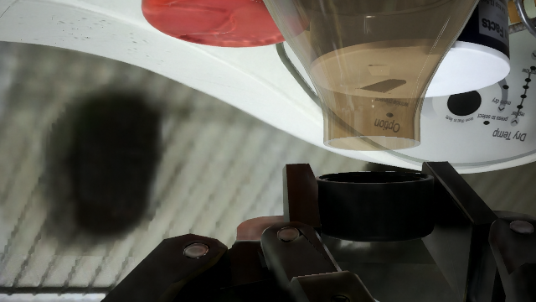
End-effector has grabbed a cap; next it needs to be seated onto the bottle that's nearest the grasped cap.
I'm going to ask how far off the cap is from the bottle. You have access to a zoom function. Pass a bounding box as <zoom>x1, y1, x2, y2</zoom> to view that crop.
<zoom>280, 30, 500, 250</zoom>
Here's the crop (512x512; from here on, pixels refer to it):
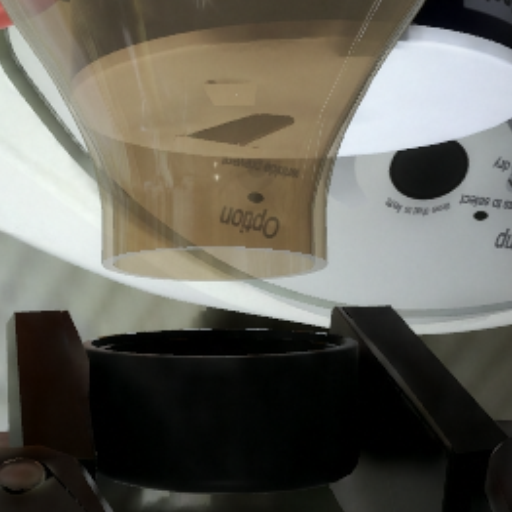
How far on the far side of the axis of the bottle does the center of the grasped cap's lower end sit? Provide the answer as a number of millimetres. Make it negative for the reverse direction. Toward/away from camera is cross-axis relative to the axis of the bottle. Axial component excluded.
-11.0
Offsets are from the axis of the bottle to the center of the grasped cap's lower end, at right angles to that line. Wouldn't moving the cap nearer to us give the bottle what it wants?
No
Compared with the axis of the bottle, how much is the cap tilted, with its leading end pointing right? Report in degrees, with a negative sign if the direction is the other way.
-1.7
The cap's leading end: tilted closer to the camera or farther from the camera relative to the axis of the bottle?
Closer
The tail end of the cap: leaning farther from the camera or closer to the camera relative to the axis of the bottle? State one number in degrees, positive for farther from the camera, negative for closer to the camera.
12.1
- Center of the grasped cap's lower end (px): (216, 341)
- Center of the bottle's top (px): (213, 266)
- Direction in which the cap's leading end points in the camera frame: [-0.03, -1.00, -0.06]
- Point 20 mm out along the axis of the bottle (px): (211, 438)
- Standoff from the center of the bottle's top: 10.0 mm
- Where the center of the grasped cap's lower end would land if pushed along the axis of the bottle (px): (217, 250)
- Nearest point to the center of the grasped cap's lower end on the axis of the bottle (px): (212, 351)
